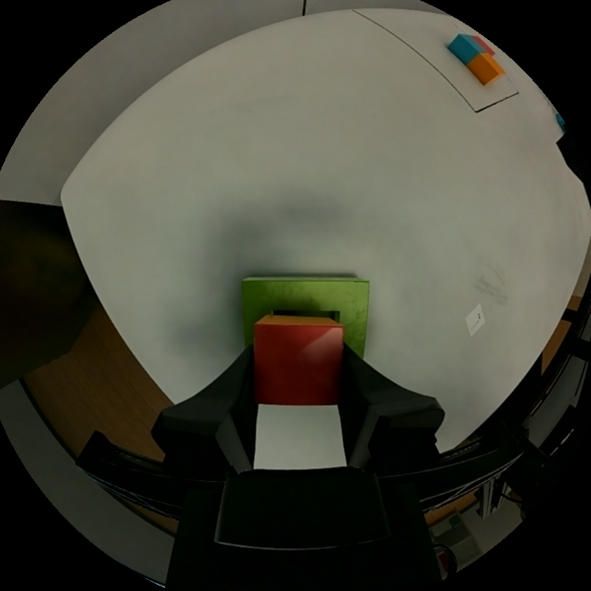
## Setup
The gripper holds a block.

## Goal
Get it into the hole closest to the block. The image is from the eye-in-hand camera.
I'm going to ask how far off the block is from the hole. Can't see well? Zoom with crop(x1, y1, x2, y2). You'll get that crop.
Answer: crop(210, 270, 360, 420)
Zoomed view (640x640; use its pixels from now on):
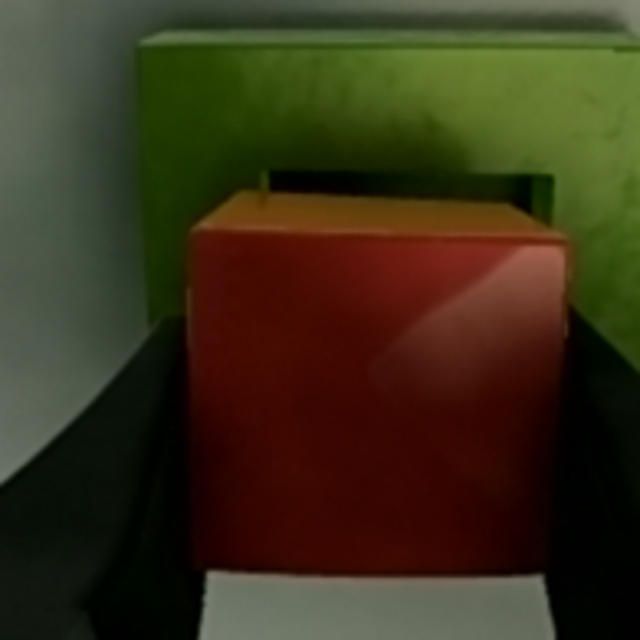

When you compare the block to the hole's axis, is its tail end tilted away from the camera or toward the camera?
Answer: toward

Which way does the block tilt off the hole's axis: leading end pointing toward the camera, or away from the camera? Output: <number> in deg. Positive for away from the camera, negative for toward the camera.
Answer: 9

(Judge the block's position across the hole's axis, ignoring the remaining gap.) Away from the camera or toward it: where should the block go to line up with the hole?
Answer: Away from it

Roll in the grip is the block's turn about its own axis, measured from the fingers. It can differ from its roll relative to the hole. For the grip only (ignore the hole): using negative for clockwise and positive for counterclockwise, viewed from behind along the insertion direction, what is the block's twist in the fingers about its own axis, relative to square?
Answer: -3°

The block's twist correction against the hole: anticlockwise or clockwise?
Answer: The twist correction is anticlockwise.
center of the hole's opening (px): [406, 310]
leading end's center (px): [370, 331]
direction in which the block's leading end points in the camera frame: [-0.01, 0.01, 1.00]
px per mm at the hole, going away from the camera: 5.9
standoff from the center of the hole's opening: 8.8 mm
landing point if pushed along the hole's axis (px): [369, 309]
